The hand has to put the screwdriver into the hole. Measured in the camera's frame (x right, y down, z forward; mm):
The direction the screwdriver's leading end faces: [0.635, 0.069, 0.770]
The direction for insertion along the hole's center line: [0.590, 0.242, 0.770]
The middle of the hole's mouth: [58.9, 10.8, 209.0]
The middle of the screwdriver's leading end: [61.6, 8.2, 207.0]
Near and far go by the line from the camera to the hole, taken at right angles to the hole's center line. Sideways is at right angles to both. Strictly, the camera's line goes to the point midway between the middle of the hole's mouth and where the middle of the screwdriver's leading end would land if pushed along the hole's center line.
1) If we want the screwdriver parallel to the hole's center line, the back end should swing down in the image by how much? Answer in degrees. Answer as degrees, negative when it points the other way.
-10
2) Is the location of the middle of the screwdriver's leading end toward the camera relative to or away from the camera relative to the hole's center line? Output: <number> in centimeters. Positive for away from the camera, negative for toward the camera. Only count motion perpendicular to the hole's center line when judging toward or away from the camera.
-0.2
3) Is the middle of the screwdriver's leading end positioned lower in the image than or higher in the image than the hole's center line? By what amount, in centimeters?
Higher, 0.4 cm
